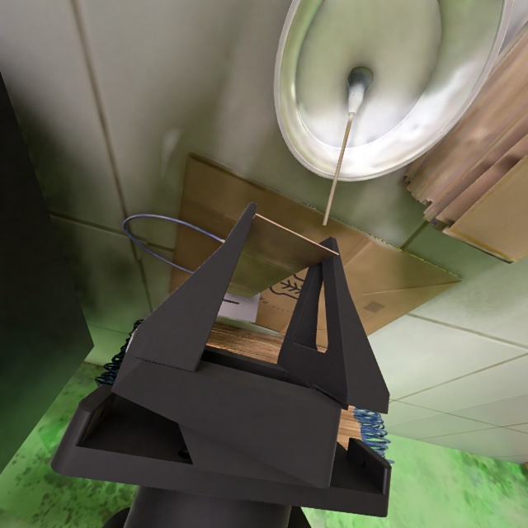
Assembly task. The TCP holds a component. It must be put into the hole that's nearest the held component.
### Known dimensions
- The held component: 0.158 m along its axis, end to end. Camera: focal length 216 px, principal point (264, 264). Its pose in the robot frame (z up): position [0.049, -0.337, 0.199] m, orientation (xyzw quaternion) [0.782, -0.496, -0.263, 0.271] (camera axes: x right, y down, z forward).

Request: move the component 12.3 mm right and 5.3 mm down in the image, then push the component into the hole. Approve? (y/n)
No. That move goes the wrong way. Tilt the component's tail end 4° left and 3° down in the image, pivoting on its leading end. Shift the component 12.3 mm left and 5.3 mm down in the image. Then slide it straight in.

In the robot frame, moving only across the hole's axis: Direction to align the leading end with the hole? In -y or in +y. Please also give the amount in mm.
+y, 10.1 mm

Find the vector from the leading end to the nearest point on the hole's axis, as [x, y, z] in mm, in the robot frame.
[-3.9, 10.1, 7.9]

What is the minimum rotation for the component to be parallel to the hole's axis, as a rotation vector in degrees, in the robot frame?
[-1, -4, 3]

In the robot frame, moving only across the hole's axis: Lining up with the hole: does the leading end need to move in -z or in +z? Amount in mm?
+z, 7.9 mm

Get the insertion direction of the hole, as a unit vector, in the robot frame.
[-0.90, 0.00, -0.44]
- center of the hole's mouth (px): (219, 298)
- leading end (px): (231, 293)
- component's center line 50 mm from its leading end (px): (242, 283)
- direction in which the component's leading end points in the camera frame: [-0.34, 0.30, 0.89]
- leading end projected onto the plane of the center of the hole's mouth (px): (230, 294)
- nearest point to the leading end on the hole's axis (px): (219, 298)
